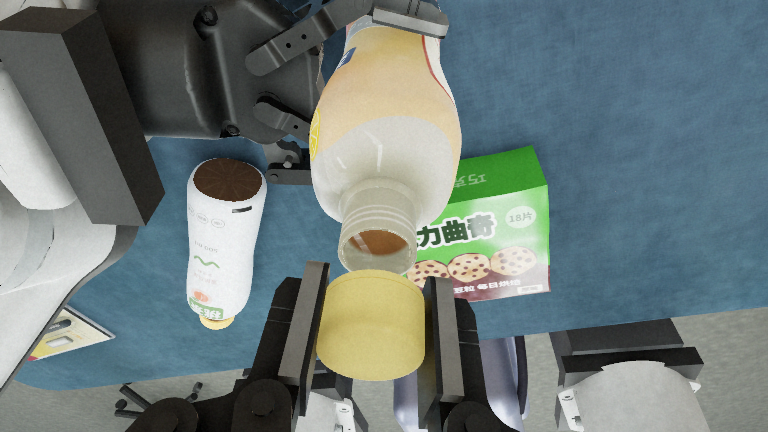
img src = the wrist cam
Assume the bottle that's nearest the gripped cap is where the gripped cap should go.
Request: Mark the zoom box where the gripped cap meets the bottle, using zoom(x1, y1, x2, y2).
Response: zoom(290, 210, 480, 400)
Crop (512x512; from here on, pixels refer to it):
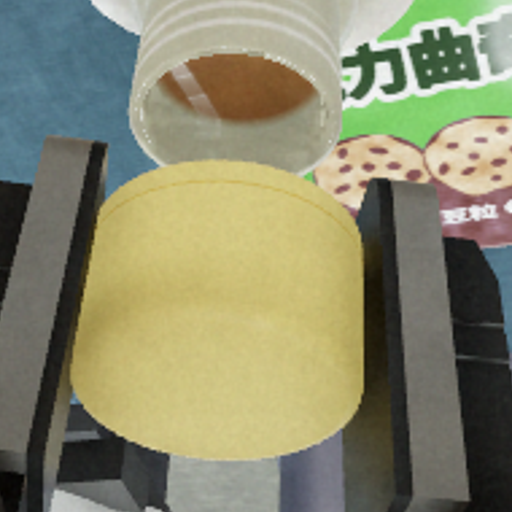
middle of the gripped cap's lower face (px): [227, 245]
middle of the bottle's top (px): [235, 122]
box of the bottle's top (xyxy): [128, 46, 341, 189]
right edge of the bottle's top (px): [342, 129]
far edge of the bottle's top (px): [230, 190]
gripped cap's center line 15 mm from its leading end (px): [217, 364]
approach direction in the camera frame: [0.04, -0.68, 0.73]
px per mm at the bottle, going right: 8.3
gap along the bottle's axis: 14 mm
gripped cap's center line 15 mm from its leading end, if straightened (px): [218, 364]
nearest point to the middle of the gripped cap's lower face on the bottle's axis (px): [228, 219]
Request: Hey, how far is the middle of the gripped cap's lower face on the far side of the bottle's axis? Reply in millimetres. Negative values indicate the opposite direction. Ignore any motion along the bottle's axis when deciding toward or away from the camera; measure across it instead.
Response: 5
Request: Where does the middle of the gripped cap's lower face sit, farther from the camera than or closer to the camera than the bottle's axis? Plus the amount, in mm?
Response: farther, 5 mm
